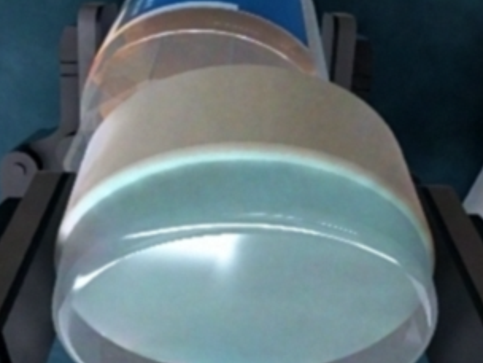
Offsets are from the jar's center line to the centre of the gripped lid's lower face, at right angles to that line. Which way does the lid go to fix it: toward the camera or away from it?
Away from the camera, 4 mm.
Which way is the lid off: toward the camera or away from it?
Toward the camera, 4 mm.
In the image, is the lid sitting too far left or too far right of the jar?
Right
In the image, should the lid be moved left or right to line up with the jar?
Left
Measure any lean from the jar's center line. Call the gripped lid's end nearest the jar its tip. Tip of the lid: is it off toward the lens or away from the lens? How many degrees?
Toward the lens, 3°
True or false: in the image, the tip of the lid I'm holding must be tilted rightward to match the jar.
True
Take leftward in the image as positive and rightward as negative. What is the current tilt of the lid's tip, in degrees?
2°
